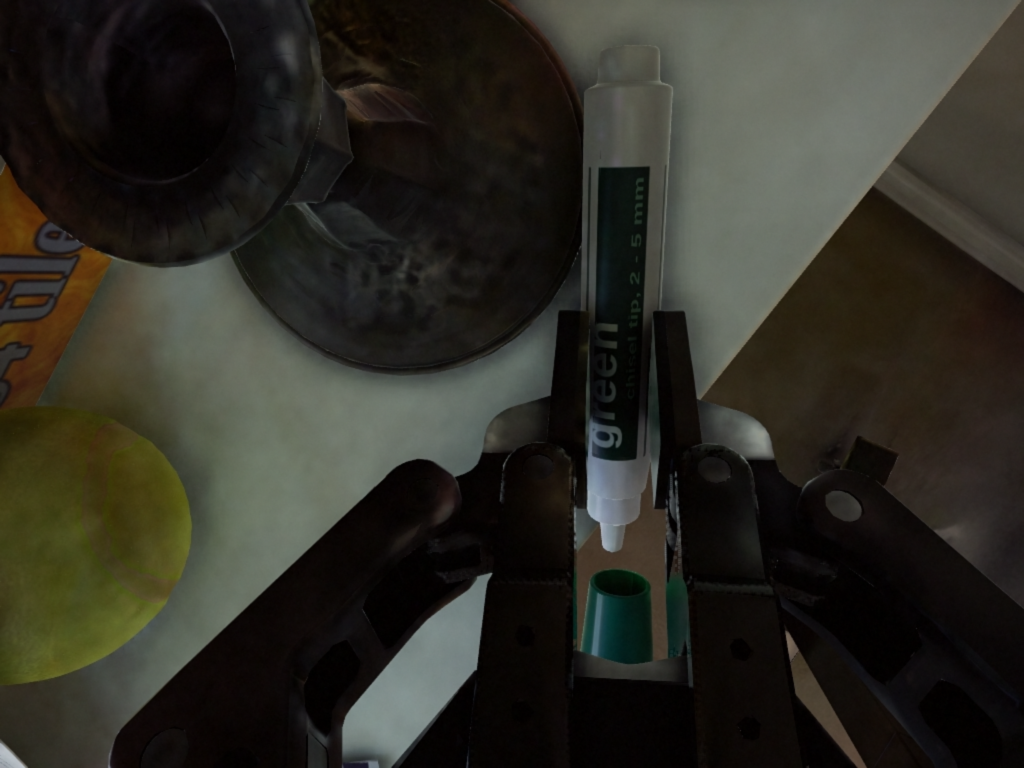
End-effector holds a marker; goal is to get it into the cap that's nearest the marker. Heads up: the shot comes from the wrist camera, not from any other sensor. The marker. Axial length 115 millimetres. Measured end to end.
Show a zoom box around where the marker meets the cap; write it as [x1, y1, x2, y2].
[530, 390, 750, 610]
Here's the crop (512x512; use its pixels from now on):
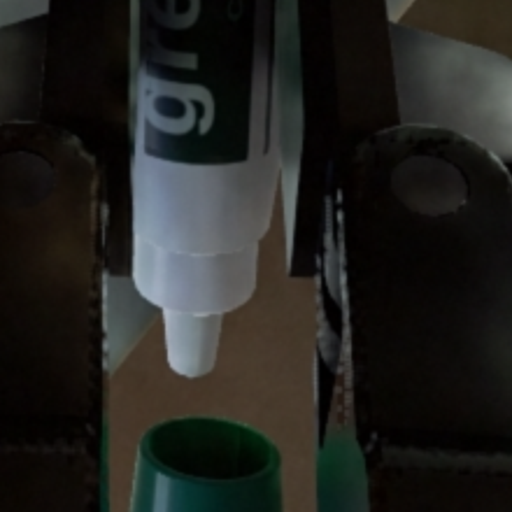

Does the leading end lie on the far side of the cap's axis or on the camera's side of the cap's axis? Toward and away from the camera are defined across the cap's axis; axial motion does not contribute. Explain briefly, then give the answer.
Leading end at (190, 377), cap at (209, 448)
Gap along the axis ≈ 5.5 mm
Pushed straight in, it lands at (188, 423)
Its miss has a component of 22.0 px away from the camera
Scale that way ≈ 4.38 px/mm
Offset = 22.0 / 4.38 = 5.0 mm
Answer: far side

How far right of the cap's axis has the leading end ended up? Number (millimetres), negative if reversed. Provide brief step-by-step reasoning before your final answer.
Leading end at (190, 377), cap at (209, 448)
Gap along the axis ≈ 5.5 mm
Pushed straight in, it lands at (188, 423)
Its miss has a component of 22.4 px left
Scale that way ≈ 9.31 px/mm
Offset = 22.4 / 9.31 = 2.4 mm
Answer: -2.4

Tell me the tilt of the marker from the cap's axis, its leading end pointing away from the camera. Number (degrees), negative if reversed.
11

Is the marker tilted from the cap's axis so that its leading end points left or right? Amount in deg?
0°

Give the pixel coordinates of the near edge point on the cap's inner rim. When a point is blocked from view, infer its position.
(208, 479)

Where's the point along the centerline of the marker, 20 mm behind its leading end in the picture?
(196, 219)

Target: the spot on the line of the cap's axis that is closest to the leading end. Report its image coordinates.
(212, 400)
